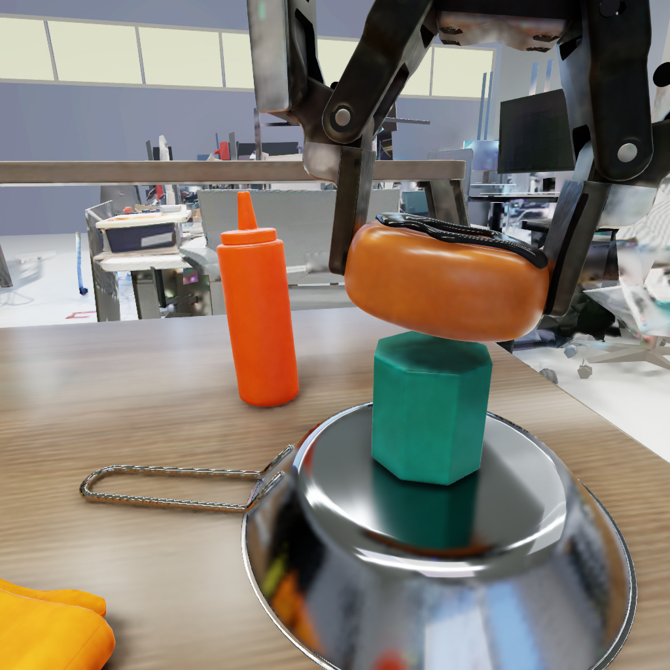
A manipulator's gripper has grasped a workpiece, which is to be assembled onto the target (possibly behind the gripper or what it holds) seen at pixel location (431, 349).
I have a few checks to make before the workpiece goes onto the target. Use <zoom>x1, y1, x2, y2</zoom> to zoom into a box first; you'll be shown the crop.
<zoom>320, 150, 590, 420</zoom>
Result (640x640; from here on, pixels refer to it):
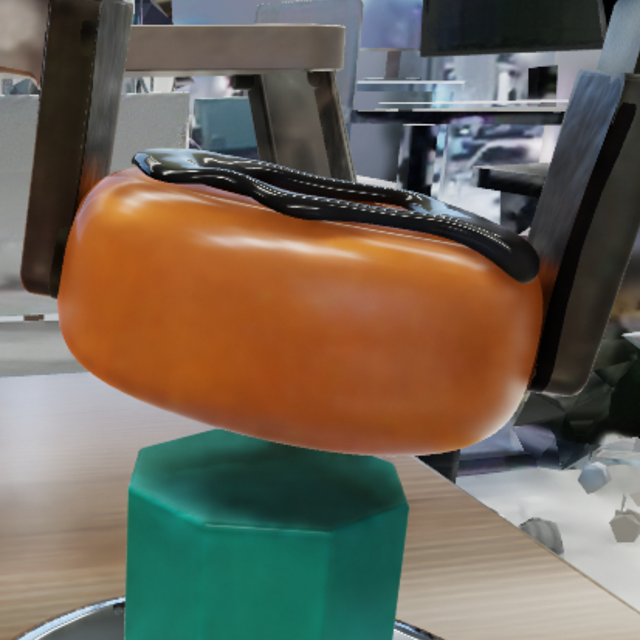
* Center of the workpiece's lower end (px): [271, 387]
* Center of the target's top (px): [263, 473]
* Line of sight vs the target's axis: 69 degrees
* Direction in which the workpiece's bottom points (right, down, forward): [-0.13, 0.92, 0.36]
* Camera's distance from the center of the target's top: 15.1 cm
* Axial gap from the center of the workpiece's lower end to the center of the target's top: 12.7 mm
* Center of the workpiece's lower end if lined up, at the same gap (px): [270, 387]
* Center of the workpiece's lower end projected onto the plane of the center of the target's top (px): [265, 472]
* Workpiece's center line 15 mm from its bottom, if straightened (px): [279, 279]
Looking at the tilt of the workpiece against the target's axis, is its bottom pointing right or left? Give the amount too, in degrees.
8 degrees left
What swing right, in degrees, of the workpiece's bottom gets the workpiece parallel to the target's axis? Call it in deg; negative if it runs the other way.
+8
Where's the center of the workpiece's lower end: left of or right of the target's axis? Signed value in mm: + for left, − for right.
-0.2
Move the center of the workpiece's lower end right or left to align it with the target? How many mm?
0.2 mm left
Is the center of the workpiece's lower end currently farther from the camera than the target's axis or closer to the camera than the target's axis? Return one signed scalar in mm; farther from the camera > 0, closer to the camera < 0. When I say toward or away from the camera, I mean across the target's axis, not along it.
+0.2
